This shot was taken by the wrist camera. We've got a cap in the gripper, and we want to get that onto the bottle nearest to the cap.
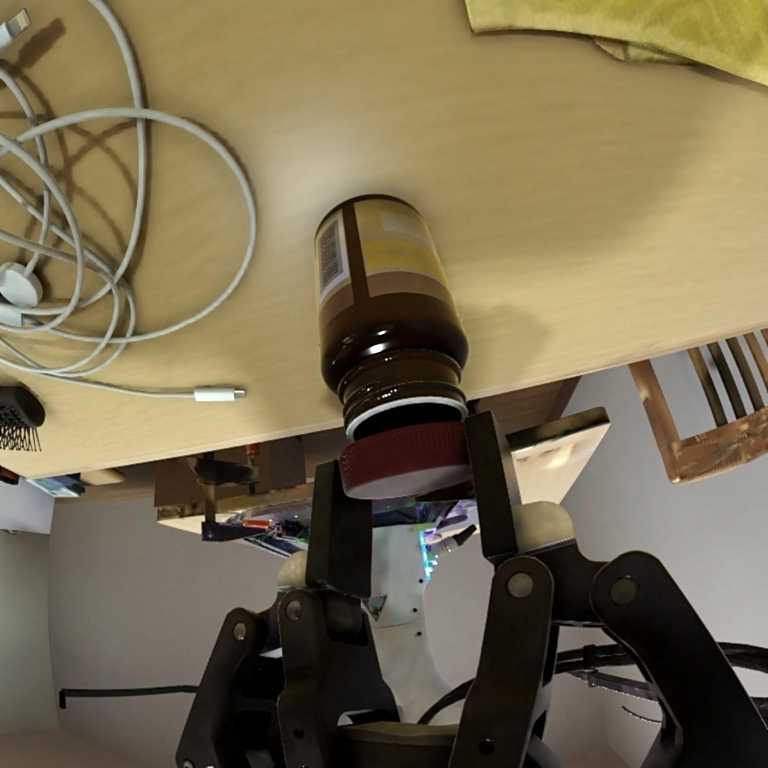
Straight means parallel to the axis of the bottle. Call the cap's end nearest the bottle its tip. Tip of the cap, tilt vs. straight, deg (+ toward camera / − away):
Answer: 6°
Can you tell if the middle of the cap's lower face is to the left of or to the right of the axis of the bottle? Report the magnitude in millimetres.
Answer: 0 mm
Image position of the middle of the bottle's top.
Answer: [408, 429]
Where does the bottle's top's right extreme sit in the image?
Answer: [469, 417]
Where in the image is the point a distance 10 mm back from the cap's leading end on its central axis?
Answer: [416, 481]
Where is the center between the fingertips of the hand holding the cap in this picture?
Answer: [413, 452]
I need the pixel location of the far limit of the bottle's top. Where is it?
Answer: [412, 450]
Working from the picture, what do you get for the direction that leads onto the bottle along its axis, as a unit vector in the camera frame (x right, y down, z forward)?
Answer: [-0.14, -0.85, 0.50]
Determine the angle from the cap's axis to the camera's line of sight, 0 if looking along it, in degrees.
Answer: 75°
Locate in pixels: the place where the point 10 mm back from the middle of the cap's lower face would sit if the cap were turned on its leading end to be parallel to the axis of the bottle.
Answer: [416, 480]
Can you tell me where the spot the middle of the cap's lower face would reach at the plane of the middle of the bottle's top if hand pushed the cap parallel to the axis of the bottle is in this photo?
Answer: [407, 432]
